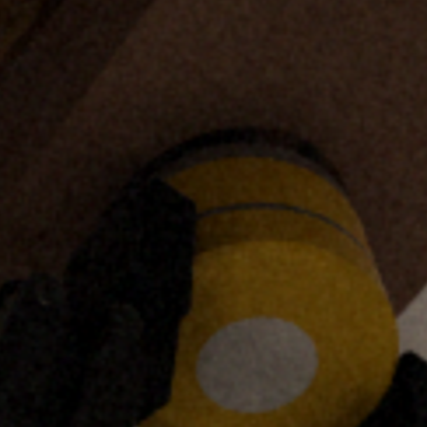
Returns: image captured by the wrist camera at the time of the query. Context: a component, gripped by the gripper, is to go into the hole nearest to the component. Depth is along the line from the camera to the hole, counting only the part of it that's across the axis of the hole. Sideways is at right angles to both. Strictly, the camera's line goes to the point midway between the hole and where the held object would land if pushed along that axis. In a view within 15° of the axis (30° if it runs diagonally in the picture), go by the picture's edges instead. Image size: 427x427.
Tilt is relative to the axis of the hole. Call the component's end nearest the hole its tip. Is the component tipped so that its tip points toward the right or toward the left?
Its tip points toward the right.
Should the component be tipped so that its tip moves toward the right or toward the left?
Its tip should move toward the left.
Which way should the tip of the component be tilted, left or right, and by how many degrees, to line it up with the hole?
Left, 12 degrees
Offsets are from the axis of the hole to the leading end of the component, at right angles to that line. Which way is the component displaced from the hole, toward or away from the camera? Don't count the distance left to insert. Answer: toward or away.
toward
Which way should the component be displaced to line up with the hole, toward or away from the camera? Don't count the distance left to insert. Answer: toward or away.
away
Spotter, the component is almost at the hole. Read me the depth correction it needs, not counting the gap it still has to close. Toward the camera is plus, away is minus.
-4.2 mm
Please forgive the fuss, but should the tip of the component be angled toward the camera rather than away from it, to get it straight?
Yes
